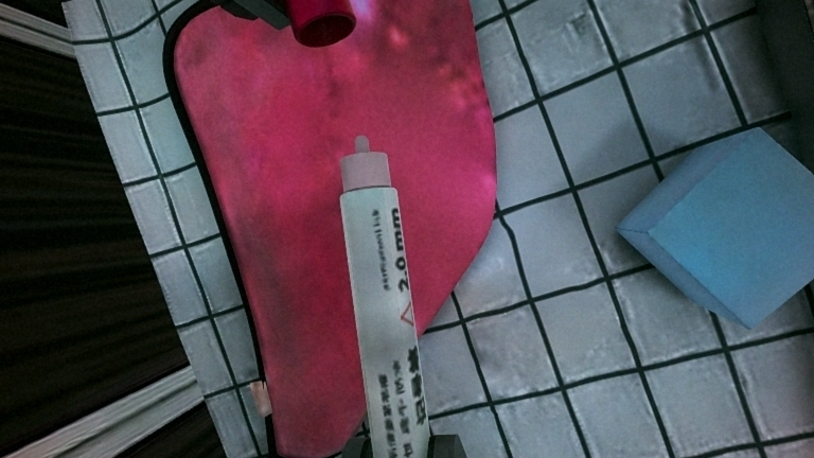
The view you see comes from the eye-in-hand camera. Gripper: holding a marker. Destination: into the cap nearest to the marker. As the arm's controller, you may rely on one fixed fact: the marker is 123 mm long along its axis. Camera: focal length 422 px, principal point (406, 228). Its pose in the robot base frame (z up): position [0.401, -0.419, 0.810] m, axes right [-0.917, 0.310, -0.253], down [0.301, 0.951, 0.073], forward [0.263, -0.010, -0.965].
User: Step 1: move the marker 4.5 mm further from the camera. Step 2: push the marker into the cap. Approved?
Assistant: Not yet. That move goes the wrong way. Swing the marker's tail end 10 degrees to the right, pivoting on its leading end. Shift the marker 4.5 mm nearer to the camera. Then guide it straight in.
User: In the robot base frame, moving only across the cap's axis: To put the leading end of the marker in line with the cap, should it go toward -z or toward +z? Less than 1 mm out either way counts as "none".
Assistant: +z
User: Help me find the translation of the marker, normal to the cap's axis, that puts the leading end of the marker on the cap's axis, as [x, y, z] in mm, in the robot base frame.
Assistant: [-1.3, 0.0, 4.3]
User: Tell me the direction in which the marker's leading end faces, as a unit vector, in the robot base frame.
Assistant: [-0.16, -0.98, -0.08]
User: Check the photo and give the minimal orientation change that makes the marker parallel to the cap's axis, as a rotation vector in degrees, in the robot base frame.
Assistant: [-5, 0, 9]
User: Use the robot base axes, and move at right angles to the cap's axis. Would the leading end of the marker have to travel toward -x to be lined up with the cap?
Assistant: Yes
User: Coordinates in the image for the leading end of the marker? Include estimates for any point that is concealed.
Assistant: (360, 135)
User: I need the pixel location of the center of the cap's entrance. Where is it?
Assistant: (326, 31)
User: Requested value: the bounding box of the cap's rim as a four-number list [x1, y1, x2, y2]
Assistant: [299, 15, 352, 46]
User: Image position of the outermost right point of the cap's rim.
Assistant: (352, 23)
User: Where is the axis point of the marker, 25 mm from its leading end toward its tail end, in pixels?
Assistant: (373, 229)
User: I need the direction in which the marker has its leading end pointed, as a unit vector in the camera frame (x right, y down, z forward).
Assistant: [-0.14, -0.99, 0.04]
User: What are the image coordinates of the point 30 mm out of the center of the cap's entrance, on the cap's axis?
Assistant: (363, 143)
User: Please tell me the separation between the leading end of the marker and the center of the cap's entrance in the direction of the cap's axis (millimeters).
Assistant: 26.7
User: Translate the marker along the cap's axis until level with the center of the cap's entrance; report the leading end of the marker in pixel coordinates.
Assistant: (329, 39)
